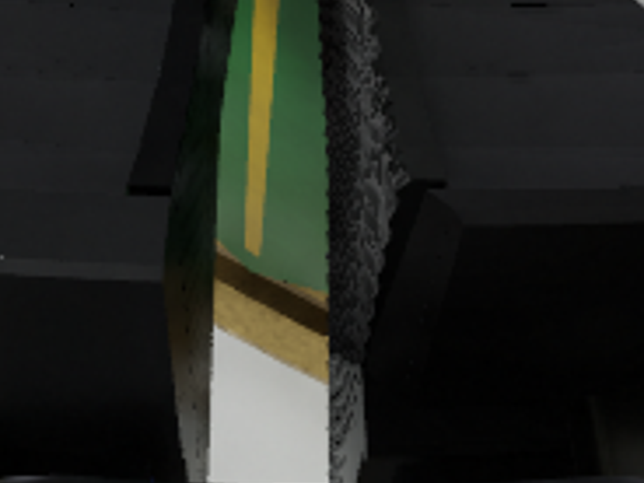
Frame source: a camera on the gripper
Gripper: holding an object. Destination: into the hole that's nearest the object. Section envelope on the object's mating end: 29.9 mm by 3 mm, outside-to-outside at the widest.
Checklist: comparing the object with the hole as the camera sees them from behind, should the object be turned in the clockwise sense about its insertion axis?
No

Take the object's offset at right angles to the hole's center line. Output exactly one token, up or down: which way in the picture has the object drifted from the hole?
up

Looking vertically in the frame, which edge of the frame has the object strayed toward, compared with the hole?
The top edge

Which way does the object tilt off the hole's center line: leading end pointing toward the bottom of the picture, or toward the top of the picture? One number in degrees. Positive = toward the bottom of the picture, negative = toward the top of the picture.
12

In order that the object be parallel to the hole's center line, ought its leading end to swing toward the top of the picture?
yes

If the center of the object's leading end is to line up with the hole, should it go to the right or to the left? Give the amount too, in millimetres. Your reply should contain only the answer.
0 mm
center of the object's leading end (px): x=255, y=265
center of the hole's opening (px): x=254, y=282
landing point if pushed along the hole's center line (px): x=255, y=269
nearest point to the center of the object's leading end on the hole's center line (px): x=254, y=279
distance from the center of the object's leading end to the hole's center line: 3 mm
